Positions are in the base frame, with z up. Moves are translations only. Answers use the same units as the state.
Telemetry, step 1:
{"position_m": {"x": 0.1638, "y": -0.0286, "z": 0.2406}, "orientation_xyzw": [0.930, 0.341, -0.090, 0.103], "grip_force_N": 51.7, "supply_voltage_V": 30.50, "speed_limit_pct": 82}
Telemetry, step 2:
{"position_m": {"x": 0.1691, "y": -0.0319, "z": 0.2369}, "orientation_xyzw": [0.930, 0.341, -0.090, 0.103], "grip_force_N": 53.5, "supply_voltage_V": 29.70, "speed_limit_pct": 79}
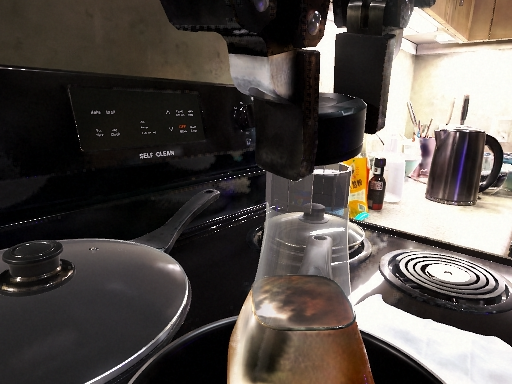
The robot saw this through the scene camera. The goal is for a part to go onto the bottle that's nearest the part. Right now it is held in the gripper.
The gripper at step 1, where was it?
{"x": 0.1638, "y": -0.0286, "z": 0.2406}
